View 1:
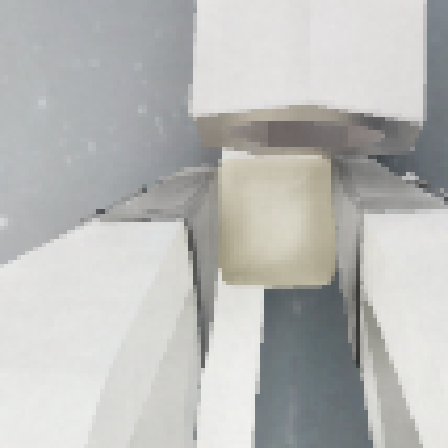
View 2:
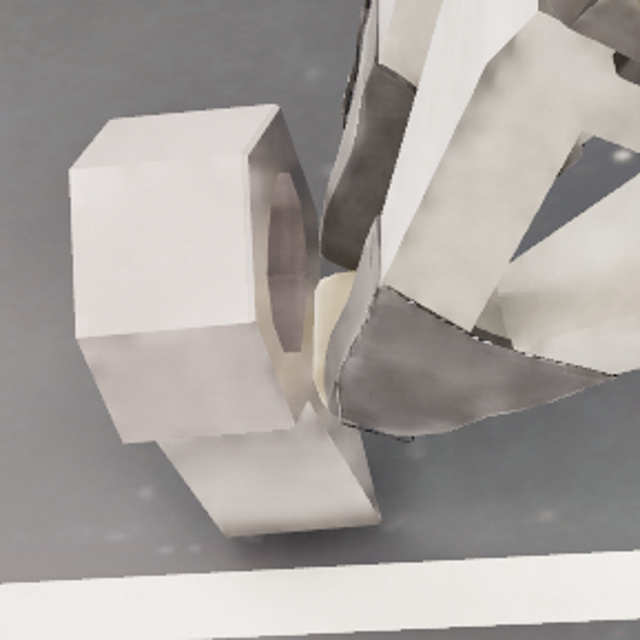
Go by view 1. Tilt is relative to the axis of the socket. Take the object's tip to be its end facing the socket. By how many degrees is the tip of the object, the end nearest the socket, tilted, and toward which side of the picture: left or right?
4° to the left
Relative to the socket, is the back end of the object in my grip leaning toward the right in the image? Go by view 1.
Yes
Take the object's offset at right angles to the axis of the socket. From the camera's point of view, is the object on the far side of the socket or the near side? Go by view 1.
The far side
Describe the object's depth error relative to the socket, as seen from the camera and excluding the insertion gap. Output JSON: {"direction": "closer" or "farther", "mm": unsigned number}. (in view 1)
{"direction": "farther", "mm": 8}
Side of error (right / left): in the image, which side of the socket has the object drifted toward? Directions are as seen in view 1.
Left
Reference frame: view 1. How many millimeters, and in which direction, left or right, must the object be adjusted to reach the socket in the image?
4 mm, right
